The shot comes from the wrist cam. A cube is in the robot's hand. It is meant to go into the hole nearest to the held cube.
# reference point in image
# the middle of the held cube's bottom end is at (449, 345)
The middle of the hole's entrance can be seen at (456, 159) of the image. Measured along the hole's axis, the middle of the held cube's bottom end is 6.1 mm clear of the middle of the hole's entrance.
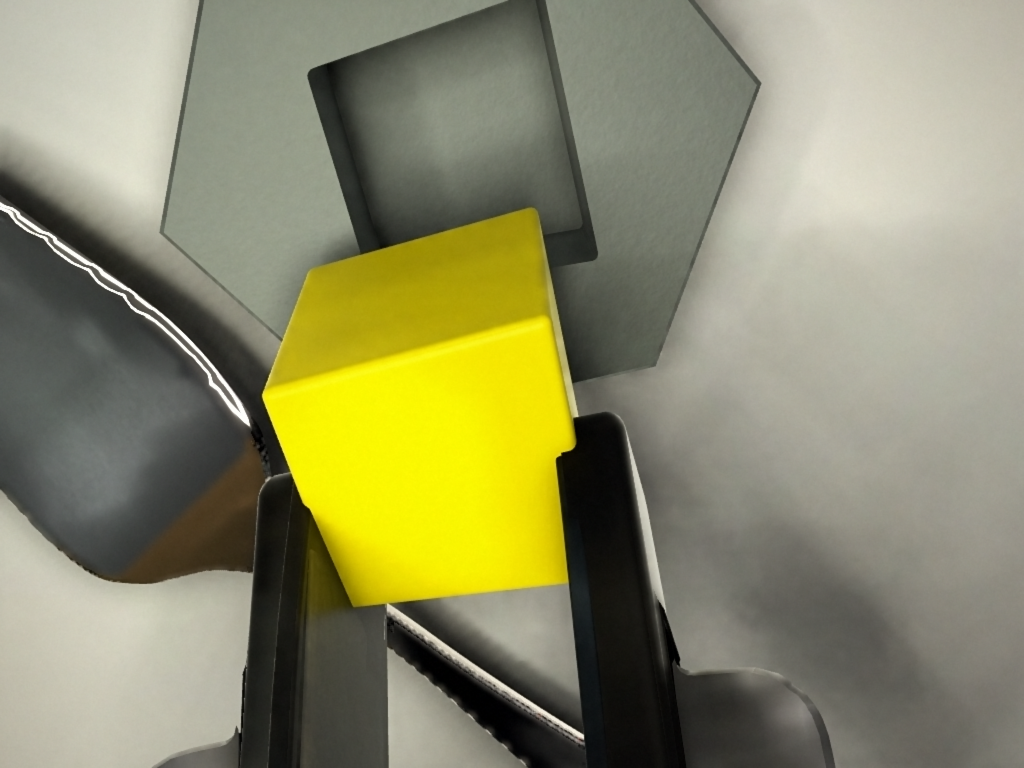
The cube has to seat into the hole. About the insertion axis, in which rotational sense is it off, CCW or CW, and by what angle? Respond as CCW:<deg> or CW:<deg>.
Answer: CW:1.6
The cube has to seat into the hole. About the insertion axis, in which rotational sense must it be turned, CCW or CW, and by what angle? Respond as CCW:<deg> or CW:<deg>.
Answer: CCW:1.6
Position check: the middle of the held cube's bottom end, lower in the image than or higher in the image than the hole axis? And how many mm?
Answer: Lower, 21 mm
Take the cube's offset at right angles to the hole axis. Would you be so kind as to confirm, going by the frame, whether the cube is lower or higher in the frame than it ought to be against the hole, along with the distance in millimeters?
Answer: Lower, 21 mm
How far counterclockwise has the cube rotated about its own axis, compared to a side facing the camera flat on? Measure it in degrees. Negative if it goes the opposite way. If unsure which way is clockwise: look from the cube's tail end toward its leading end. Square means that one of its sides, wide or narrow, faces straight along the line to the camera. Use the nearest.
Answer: 16.5
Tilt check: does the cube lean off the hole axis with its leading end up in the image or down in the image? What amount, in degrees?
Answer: Up, 8.2°
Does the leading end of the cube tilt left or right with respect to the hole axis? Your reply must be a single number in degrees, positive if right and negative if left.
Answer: 1.3
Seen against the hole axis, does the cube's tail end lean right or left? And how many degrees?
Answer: Left, 1.3°
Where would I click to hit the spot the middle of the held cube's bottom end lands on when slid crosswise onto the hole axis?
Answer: (455, 168)
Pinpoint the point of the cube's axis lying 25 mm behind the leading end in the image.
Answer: (441, 463)
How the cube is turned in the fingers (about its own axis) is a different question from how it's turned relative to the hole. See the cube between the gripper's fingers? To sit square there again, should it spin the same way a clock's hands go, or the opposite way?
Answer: It should spin the opposite way to a clock's hands, by 2.6°.
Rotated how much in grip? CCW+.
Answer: -2.6°
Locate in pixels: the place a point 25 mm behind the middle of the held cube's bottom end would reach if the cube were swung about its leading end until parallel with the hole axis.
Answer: (446, 432)
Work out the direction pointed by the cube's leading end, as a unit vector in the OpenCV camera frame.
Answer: [-0.02, -0.50, 0.86]
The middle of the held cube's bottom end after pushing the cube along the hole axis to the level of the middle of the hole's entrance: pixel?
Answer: (449, 329)
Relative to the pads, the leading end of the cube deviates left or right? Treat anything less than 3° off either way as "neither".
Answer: neither
